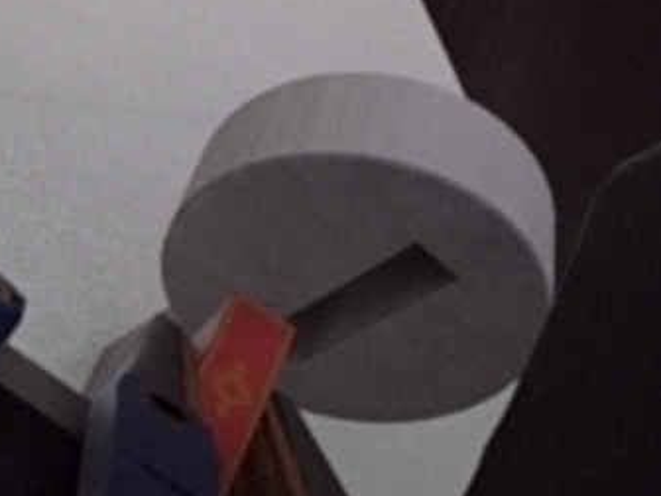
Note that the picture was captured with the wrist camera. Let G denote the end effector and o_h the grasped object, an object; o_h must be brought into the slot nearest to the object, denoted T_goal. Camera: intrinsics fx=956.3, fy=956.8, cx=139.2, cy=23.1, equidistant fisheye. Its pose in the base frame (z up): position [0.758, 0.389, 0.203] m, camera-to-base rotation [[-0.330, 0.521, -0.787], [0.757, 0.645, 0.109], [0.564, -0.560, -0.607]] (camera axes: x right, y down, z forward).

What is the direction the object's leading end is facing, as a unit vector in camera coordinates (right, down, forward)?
[0.38, -0.43, 0.82]
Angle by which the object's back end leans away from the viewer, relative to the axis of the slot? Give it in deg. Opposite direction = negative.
-5
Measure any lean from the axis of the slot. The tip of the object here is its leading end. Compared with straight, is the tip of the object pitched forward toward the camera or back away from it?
The tip is pitched back away from the camera.
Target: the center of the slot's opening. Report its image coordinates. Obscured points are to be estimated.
x=350, y=309
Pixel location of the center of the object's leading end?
x=197, y=379
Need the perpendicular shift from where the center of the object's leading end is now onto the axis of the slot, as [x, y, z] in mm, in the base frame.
[0.0, 25.2, 0.5]
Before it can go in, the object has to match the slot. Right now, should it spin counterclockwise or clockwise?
clockwise
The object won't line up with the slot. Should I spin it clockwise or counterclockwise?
Spin it 12° clockwise.
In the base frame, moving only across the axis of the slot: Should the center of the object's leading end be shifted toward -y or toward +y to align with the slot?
+y
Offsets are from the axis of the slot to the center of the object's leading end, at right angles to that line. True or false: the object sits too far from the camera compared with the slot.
False
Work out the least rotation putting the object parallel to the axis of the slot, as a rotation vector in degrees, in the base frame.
[0, 2, 6]
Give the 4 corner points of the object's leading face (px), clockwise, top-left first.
x=236, y=289, x=297, y=328, x=165, y=451, x=115, y=419
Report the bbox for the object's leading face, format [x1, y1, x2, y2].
[115, 289, 297, 451]
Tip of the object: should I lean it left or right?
Left.
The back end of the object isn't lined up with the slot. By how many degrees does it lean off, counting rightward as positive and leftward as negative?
-4°
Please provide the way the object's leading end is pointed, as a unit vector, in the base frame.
[-0.99, 0.10, -0.04]
